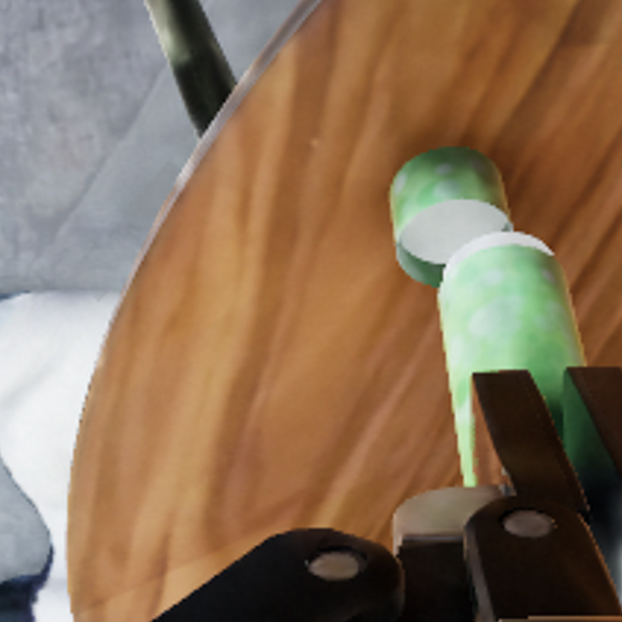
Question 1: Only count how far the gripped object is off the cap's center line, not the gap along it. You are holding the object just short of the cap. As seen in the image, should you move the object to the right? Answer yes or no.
No
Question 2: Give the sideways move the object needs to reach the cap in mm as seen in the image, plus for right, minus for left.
-5.4 mm
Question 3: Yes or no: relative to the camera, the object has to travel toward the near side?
No
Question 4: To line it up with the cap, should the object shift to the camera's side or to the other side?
the other side
